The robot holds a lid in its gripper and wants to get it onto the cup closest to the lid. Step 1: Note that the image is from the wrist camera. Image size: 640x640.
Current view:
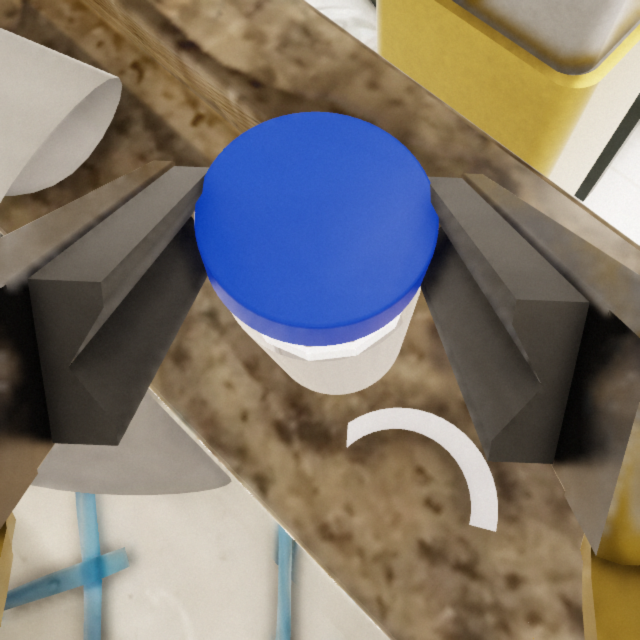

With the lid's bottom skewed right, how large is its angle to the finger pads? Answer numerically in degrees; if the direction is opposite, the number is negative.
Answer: 0
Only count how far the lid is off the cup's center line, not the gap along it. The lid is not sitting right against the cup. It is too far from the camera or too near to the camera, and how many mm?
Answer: Too far from the camera, by 2 mm.
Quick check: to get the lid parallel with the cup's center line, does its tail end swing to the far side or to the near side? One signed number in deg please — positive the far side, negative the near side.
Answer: -2
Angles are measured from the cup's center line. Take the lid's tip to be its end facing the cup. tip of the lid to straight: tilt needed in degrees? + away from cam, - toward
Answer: +2°
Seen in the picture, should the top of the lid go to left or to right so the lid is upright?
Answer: left
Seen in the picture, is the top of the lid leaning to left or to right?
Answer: right
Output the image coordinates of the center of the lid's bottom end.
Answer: [316, 237]
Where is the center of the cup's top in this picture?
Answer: [321, 264]
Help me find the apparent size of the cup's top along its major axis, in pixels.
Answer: 184 px
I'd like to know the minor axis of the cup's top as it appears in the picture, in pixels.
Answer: 168 px
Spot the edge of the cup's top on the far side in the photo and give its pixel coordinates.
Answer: [303, 183]
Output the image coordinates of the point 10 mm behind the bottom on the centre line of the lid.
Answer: [316, 212]
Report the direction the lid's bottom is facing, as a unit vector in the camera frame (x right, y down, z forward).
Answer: [-0.02, 0.34, 0.94]
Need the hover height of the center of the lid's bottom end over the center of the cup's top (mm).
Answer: 10 mm
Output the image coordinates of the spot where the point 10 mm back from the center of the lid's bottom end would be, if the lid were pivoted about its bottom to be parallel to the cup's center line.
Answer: [311, 215]
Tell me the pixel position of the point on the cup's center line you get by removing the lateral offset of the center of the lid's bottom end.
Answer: [317, 245]
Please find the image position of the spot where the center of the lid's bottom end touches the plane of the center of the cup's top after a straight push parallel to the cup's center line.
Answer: [320, 256]
